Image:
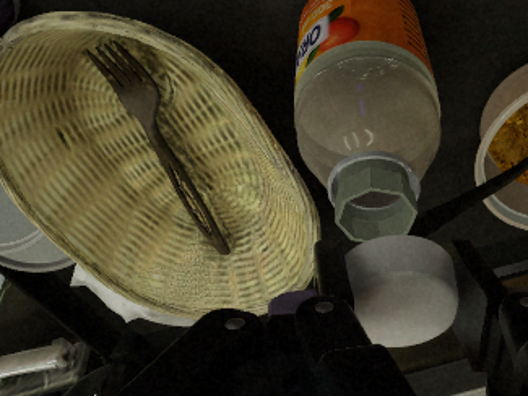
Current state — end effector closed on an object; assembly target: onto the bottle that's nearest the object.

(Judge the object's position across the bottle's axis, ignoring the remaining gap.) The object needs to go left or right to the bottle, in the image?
Left
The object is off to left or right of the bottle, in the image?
Right
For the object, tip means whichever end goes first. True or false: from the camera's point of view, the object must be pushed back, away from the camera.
True
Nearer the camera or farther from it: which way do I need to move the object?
Farther from it.
